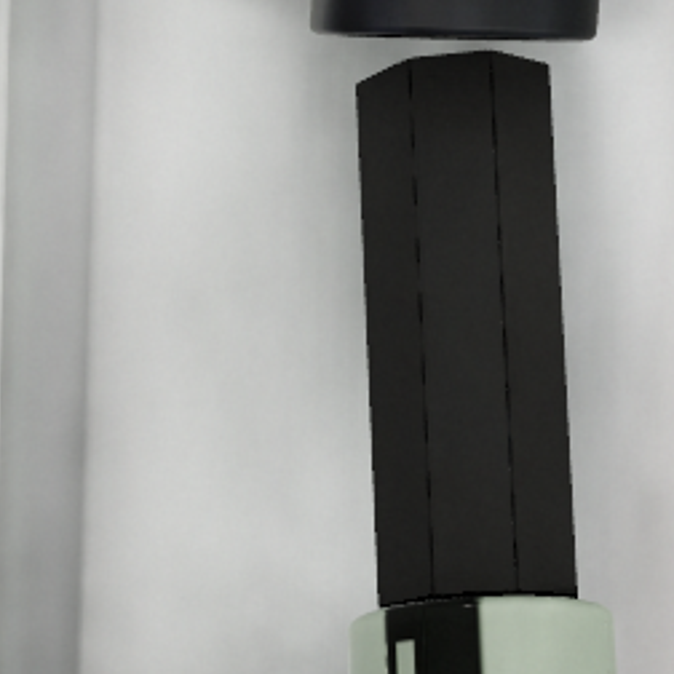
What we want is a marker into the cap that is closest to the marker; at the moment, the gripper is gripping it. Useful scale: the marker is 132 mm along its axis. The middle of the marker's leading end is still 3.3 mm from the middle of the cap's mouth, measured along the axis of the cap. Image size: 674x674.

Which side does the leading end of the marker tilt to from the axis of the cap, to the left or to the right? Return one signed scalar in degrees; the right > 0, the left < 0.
-7

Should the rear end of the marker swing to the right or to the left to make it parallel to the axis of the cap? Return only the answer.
Left

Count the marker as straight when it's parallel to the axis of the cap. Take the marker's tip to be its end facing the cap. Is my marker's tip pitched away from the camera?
Yes.

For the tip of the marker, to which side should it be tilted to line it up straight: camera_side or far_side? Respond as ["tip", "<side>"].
["tip", "camera_side"]
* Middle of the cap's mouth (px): x=451, y=37
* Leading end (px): x=453, y=87
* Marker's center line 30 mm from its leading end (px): x=473, y=518
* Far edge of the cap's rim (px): x=451, y=39
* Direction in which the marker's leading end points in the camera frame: [-0.02, -0.99, 0.13]
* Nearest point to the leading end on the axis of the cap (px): x=447, y=87
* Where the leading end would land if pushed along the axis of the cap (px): x=456, y=38
